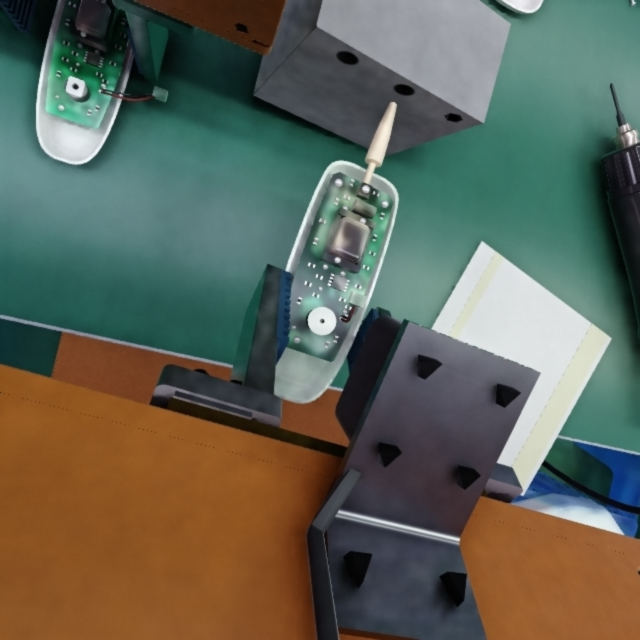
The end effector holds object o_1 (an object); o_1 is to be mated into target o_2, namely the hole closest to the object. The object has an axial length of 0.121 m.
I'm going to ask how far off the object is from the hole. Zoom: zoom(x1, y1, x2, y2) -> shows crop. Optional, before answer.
zoom(320, 30, 450, 160)
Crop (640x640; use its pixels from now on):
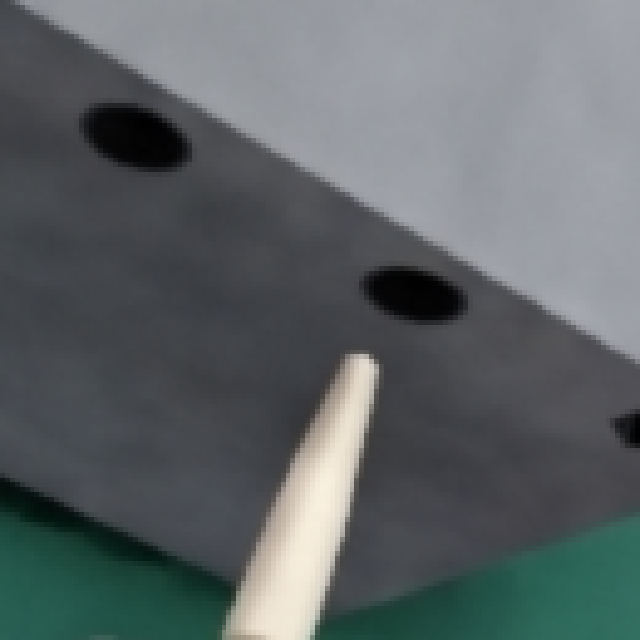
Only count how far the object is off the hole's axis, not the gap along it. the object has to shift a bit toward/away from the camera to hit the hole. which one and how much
away, 5.9 mm
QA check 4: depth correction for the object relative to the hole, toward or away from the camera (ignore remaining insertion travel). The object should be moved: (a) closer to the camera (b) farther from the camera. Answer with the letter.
b
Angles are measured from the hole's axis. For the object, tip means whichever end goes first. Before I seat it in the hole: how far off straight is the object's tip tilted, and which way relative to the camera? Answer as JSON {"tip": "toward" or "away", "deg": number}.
{"tip": "away", "deg": 5}
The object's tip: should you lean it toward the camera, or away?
toward
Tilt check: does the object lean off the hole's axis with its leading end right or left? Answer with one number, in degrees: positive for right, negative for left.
+4
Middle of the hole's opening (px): (414, 295)
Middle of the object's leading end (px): (361, 364)
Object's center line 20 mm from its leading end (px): (279, 600)
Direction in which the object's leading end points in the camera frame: [0.33, -0.94, 0.04]
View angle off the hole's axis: 63 deg
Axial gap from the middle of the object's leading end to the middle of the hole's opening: 9.1 mm
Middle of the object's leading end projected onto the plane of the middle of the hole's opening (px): (391, 250)
